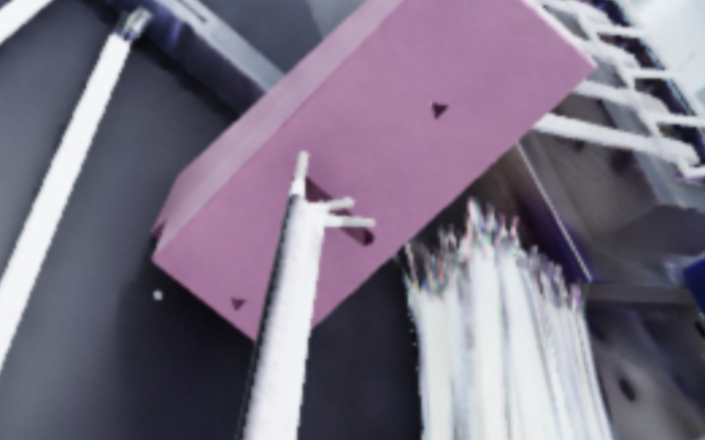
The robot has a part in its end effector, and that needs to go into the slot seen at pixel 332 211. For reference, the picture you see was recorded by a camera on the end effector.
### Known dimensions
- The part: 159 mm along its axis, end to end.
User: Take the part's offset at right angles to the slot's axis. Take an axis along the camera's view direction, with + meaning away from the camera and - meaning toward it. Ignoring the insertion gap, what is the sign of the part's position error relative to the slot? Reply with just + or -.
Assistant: -

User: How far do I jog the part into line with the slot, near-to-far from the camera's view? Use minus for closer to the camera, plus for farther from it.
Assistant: +16 mm

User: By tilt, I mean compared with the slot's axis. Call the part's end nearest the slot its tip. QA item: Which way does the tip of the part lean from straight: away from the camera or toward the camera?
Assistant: The tip leans 2° toward the camera.

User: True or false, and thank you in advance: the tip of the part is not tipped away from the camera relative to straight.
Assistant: True

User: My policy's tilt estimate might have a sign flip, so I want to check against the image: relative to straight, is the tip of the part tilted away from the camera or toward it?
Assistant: The tip is tilted toward the camera.
